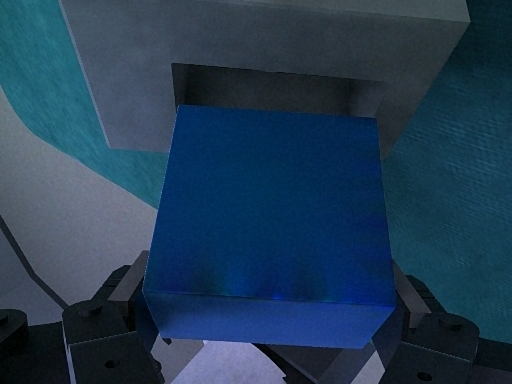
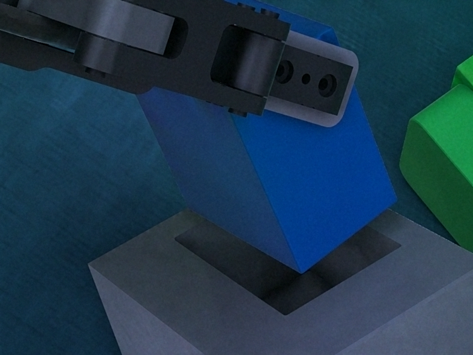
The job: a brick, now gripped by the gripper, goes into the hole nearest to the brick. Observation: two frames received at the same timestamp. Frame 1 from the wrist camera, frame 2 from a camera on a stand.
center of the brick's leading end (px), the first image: [273, 147]
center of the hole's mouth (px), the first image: [274, 114]
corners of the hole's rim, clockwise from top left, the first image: [170, 62], [391, 81], [354, 154], [178, 140]
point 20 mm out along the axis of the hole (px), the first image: [273, 163]
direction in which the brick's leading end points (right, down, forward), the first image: [0.04, -0.83, 0.55]
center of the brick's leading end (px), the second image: [289, 205]
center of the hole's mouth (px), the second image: [282, 242]
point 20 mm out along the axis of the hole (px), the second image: [266, 187]
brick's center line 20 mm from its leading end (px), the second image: [267, 154]
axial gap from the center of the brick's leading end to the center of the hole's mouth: 10.0 mm
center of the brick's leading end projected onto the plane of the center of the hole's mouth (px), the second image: [297, 232]
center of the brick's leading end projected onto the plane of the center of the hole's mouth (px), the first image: [274, 124]

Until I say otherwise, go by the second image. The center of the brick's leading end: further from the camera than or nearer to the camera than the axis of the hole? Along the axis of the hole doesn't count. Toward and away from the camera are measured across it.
further

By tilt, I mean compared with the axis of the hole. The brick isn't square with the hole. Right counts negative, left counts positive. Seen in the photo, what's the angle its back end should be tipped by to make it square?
-5.3°

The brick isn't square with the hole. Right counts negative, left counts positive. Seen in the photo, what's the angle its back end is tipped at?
5.3°

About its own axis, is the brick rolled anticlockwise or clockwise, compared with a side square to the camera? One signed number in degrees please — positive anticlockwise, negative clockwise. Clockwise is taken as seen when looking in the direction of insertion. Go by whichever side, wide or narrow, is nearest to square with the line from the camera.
24.1

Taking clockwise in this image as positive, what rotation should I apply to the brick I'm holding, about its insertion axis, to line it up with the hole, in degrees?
+2.3°

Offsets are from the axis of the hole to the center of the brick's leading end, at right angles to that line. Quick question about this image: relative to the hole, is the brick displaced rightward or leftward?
It's displaced rightward.

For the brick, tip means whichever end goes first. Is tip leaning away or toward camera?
away

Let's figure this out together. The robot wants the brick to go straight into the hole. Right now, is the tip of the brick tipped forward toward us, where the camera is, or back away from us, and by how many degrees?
Back away from us, 3.4 degrees.
